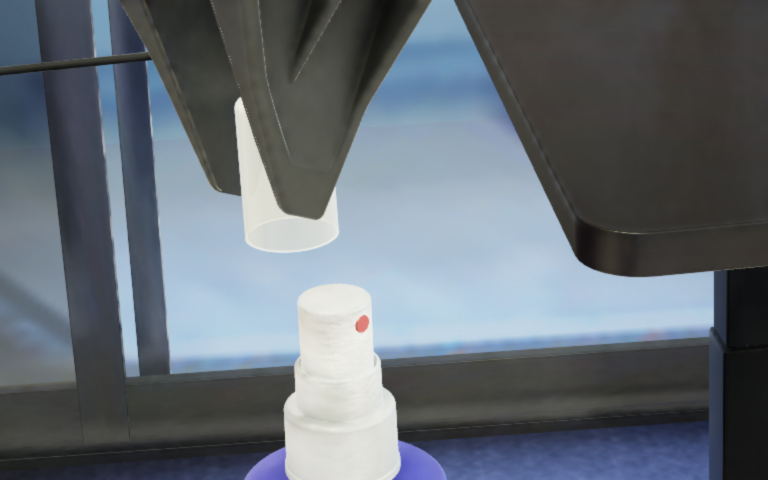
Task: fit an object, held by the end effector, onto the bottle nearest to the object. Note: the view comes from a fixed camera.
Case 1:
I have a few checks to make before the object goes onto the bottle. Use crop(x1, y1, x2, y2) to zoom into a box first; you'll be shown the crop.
crop(190, 120, 440, 370)
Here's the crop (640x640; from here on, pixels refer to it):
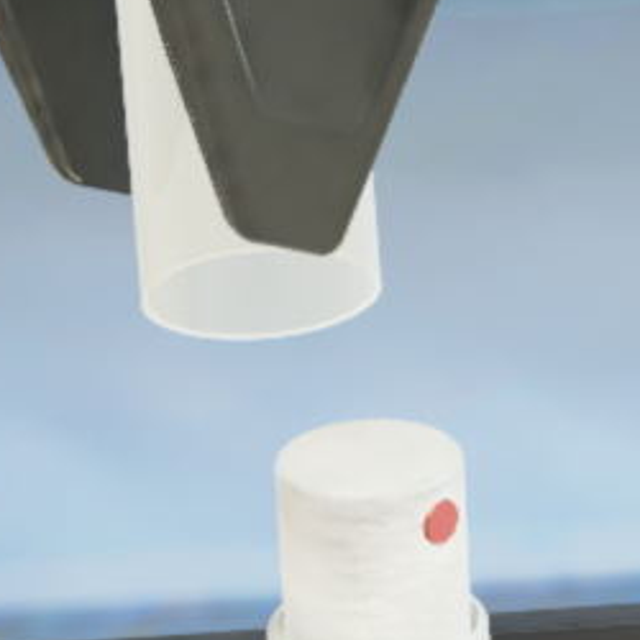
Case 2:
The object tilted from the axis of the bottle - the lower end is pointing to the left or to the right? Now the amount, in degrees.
Right, 1°
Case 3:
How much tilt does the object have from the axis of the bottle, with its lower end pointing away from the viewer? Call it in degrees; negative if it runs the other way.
0
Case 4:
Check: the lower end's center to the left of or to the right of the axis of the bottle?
Left
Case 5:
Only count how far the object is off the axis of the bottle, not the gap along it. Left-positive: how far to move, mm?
-9 mm
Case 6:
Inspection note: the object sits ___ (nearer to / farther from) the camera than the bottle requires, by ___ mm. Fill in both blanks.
Farther from, 7 mm
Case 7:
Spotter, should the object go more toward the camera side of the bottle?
Yes
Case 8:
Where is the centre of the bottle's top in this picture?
x=368, y=453
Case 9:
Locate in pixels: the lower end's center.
x=261, y=293
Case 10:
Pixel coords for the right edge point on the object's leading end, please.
x=381, y=284
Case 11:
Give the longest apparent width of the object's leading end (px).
241 px
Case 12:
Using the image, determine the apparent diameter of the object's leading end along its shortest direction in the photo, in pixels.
90 px
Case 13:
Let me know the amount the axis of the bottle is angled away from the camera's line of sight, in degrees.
66°
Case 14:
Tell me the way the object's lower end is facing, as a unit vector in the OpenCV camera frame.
[0.06, 0.92, 0.38]
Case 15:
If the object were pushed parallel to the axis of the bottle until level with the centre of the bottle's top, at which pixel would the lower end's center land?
x=270, y=428
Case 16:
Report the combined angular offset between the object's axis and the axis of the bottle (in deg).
1°
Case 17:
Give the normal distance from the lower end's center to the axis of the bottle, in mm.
11 mm
